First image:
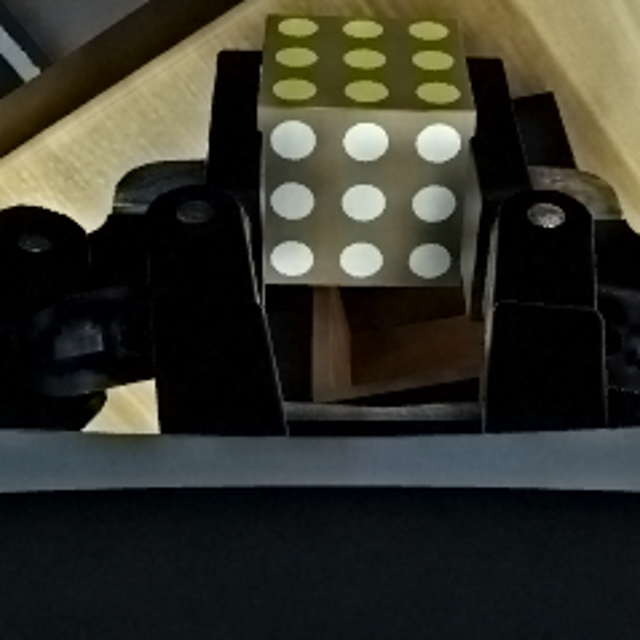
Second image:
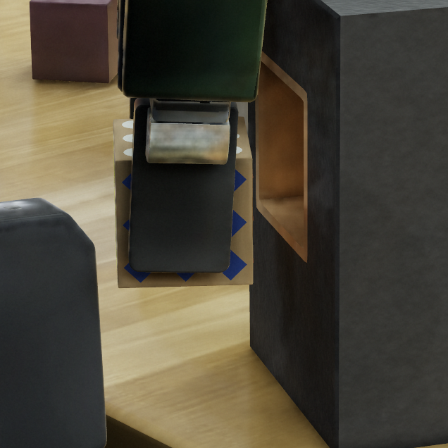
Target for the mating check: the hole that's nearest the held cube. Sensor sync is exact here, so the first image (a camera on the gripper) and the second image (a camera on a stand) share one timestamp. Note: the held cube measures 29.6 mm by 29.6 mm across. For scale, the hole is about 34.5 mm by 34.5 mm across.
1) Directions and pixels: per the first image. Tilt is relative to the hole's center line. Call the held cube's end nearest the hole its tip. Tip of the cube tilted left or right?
Left
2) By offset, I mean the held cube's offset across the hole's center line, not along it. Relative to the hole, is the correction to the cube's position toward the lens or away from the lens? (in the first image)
Toward the lens
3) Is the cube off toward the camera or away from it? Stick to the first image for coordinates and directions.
away
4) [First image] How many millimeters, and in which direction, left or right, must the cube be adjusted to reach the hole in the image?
9.9 mm, right
